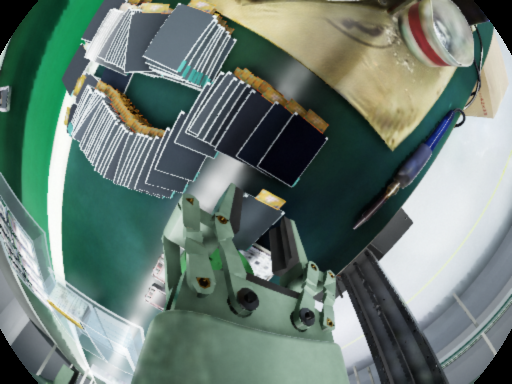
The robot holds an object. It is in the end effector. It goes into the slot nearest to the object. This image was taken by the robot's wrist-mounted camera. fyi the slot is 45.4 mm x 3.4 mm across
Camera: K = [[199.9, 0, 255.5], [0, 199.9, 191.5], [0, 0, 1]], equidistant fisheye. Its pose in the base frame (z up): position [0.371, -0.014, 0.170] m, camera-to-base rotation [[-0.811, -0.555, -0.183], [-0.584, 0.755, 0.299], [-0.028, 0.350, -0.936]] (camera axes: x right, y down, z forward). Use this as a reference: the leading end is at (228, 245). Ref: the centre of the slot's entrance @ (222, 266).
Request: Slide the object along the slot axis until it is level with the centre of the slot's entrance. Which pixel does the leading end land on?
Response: (224, 249)

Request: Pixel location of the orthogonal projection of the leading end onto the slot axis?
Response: (226, 262)

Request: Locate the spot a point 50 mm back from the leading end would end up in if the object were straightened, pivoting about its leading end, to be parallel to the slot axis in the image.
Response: (258, 208)

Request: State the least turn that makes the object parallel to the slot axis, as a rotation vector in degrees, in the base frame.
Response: [7, 0, 1]

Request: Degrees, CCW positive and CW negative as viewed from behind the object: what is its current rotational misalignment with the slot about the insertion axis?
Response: 19°

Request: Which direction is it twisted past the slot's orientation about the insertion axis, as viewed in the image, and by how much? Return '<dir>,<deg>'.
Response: counterclockwise,19

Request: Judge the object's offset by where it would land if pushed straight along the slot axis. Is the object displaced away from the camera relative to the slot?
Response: Yes

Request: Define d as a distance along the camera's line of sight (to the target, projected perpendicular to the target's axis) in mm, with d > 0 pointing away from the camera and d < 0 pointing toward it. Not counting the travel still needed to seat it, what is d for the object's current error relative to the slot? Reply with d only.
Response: 22.0

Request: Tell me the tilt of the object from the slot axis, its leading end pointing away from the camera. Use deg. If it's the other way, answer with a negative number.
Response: +6

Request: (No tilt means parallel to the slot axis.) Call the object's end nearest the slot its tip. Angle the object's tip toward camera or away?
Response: toward

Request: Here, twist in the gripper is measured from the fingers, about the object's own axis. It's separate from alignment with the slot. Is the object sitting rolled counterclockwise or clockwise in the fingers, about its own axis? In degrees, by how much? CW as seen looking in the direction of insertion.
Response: counterclockwise, 13 degrees

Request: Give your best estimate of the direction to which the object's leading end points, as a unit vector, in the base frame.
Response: [0.02, 0.99, -0.12]
